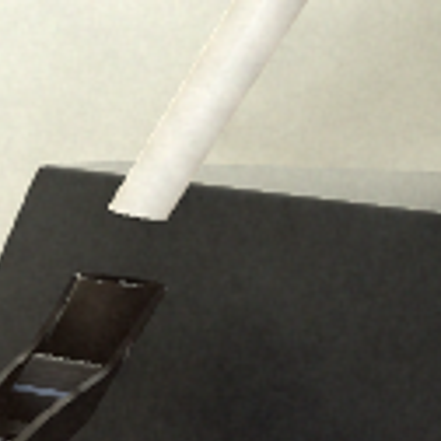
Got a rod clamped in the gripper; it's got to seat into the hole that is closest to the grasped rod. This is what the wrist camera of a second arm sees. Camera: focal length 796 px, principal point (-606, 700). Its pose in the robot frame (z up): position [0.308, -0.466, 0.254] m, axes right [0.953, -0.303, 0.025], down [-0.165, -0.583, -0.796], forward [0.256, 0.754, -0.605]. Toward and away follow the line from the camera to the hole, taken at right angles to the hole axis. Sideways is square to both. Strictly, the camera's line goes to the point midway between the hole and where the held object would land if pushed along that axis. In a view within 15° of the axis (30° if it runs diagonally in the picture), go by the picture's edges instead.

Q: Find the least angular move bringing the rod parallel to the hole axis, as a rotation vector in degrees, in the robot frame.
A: [-6, -2, 0]
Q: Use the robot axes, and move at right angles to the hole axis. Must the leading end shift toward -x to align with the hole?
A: no
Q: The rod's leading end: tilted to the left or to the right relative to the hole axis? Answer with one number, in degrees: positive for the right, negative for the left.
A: -6
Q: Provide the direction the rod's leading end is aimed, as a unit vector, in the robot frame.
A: [-0.04, 0.10, -0.99]
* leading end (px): (136, 213)
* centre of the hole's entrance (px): (120, 280)
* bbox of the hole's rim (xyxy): [90, 275, 149, 284]
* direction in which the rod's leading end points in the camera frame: [-0.09, 0.74, 0.67]
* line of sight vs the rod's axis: 85°
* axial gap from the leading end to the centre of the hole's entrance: 15.5 mm
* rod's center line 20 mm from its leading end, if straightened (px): (183, 121)
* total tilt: 6°
